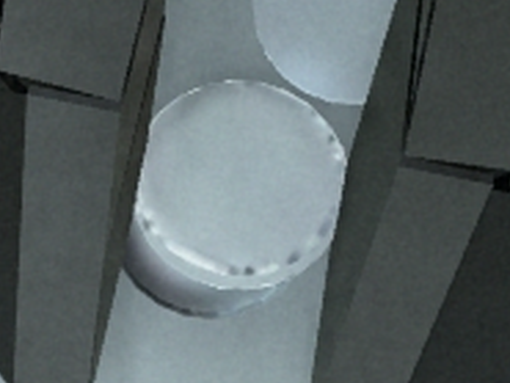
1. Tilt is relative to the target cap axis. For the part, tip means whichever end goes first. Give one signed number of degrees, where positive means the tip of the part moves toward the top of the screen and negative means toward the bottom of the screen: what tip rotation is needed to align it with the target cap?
12
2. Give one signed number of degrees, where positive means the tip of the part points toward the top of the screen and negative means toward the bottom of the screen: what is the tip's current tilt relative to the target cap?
-12
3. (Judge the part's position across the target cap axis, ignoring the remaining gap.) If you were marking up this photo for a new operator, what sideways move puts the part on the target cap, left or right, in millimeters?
Left, 2.5 mm
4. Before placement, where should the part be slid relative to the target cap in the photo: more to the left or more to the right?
It should be slid more to the left.
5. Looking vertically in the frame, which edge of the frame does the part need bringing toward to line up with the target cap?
The bottom edge
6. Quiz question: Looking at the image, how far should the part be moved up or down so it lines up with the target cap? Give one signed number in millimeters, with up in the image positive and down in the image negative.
-1.5 mm
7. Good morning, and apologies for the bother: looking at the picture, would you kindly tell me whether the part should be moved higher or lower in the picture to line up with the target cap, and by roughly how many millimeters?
Lower, by 1.5 mm
